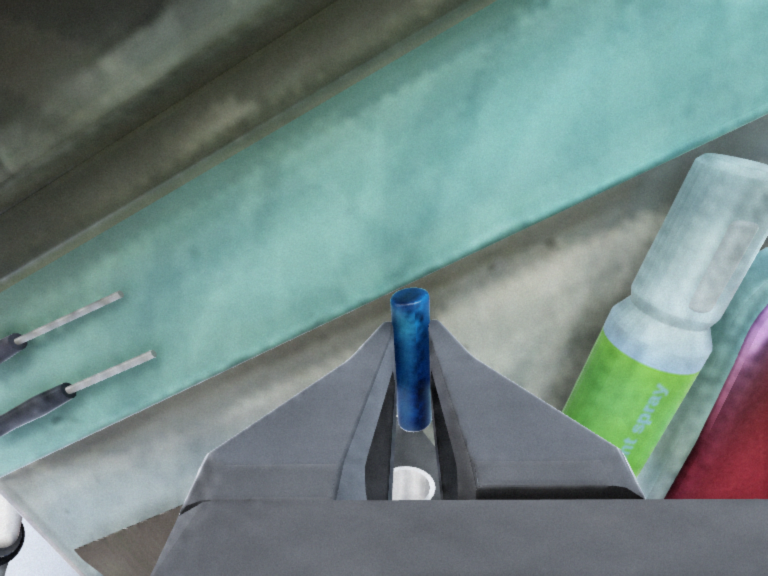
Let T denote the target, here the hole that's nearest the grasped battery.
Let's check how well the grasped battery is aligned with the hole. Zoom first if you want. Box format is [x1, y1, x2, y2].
[220, 246, 550, 576]
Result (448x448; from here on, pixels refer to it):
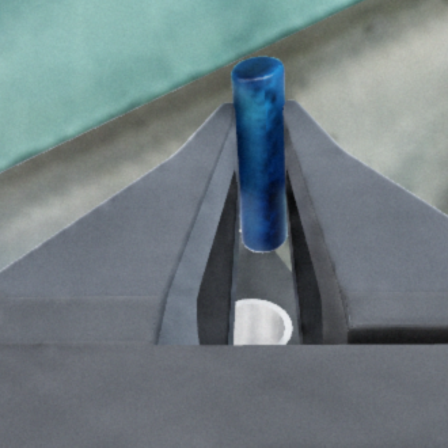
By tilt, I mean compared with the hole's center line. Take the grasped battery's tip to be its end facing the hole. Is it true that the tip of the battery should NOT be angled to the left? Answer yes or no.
no
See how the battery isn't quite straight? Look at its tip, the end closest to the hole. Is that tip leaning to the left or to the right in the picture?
Right
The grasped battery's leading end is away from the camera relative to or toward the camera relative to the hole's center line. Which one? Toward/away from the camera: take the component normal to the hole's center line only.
Away
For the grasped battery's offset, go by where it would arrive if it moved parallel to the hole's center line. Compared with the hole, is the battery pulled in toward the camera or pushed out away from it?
Pushed out
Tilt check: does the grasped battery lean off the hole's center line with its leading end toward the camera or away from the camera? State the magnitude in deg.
5° away
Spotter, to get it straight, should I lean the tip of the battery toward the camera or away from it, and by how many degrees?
Toward the camera, 5°
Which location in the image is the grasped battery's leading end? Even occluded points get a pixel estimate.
(265, 238)
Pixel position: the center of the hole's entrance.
(250, 327)
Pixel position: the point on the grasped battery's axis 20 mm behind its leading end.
(260, 163)
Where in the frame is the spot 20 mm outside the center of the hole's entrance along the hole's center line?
(250, 255)
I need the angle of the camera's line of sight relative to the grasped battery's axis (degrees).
49
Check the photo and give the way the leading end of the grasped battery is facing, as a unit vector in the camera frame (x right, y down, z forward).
[0.07, 0.90, 0.42]
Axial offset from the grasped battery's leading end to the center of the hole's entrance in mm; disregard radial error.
22.6 mm
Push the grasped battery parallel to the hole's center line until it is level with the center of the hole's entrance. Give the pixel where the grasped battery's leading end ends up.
(263, 319)
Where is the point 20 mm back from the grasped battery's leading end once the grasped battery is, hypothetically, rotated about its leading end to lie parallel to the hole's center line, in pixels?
(265, 159)
